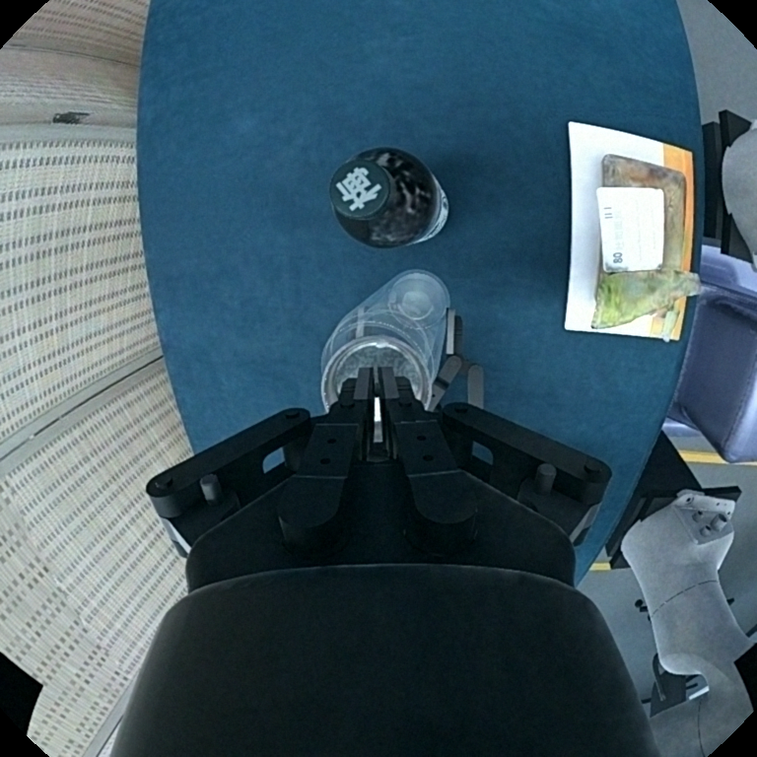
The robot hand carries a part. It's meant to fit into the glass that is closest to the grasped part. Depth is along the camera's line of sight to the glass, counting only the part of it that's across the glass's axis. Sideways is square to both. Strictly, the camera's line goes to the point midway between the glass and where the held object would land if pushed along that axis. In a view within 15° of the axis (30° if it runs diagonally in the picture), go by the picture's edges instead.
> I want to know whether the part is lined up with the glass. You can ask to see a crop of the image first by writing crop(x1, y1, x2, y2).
crop(290, 250, 480, 440)
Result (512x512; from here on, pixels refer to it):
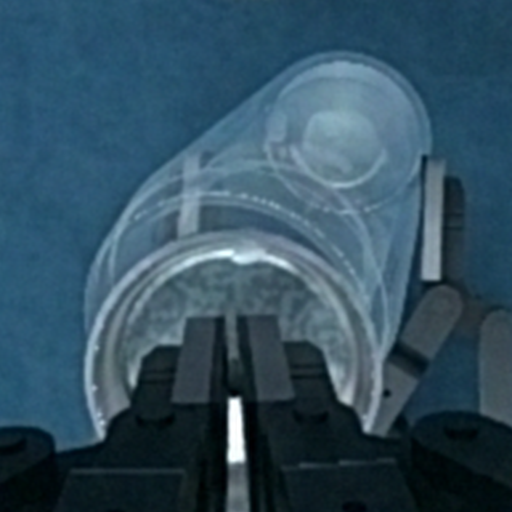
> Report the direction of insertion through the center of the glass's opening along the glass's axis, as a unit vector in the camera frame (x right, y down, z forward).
[0.24, -0.42, 0.88]
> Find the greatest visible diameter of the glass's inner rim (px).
268
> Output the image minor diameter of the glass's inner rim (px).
236
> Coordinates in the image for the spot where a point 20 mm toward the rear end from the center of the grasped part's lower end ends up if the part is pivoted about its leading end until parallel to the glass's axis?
(205, 398)
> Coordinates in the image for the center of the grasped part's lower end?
(233, 349)
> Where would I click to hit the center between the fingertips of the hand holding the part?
(233, 384)
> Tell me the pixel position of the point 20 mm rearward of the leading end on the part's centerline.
(233, 378)
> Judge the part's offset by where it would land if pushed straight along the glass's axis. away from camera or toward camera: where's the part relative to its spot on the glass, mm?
toward camera, 2.7 mm
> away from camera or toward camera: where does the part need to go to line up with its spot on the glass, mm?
away from camera, 2.7 mm
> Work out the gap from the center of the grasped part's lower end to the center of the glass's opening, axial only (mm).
8.4
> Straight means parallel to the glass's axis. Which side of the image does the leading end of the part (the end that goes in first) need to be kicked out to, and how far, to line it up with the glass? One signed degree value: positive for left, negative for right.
-7°
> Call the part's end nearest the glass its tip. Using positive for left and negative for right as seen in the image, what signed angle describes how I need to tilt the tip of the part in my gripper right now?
-7°
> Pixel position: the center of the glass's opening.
(225, 334)
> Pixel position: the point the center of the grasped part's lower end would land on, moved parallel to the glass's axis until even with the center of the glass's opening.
(243, 331)
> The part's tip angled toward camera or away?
away
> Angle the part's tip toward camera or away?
toward
